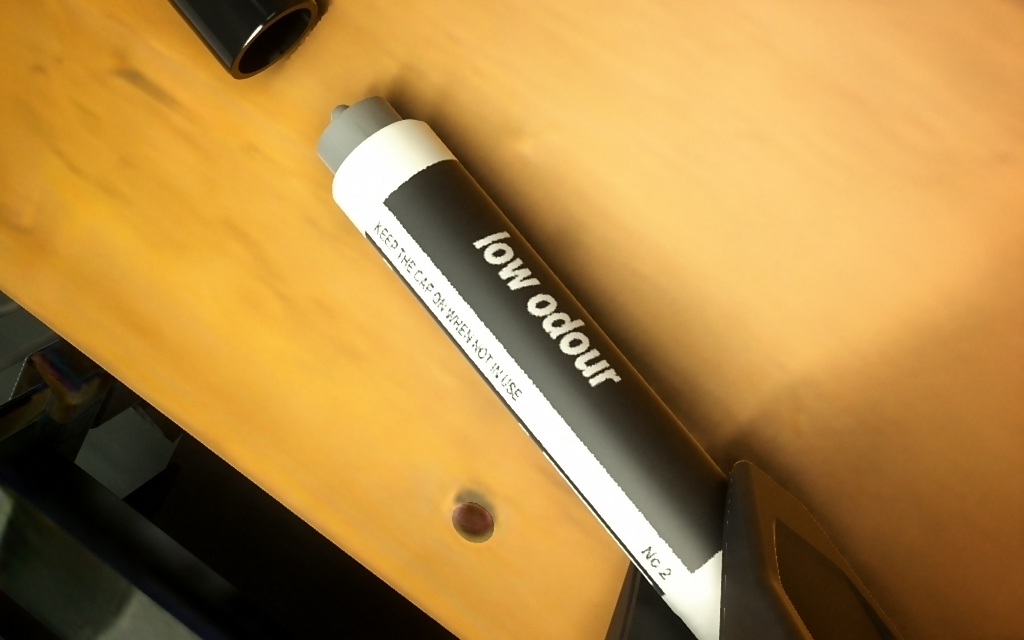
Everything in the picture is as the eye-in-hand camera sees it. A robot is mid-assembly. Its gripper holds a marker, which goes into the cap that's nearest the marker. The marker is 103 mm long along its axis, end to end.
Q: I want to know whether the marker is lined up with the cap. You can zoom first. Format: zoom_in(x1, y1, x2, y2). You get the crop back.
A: zoom_in(130, 0, 640, 510)
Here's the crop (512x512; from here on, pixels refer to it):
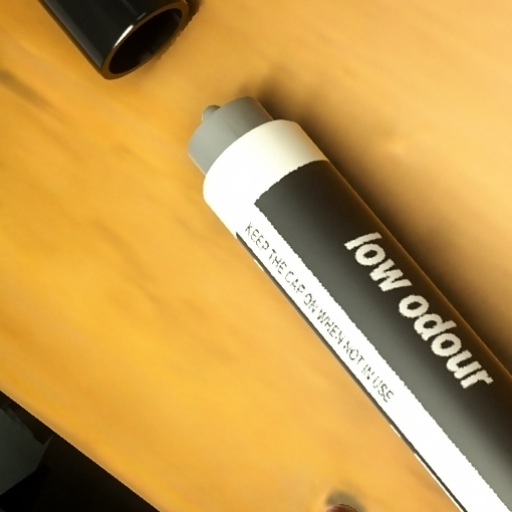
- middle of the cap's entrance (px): [145, 41]
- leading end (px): [207, 108]
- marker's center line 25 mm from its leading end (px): [307, 228]
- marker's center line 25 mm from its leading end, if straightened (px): [315, 231]
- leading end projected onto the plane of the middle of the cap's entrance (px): [149, 43]

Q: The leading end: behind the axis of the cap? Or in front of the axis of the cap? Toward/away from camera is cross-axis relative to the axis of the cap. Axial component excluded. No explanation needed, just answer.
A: behind

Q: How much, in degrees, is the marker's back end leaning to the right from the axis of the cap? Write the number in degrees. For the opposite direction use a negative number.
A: -2

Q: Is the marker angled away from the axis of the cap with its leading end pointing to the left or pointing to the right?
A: right

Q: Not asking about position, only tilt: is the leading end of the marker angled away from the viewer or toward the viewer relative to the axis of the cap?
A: away

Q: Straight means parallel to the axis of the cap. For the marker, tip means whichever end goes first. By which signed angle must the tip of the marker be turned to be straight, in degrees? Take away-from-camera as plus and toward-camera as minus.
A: -12°
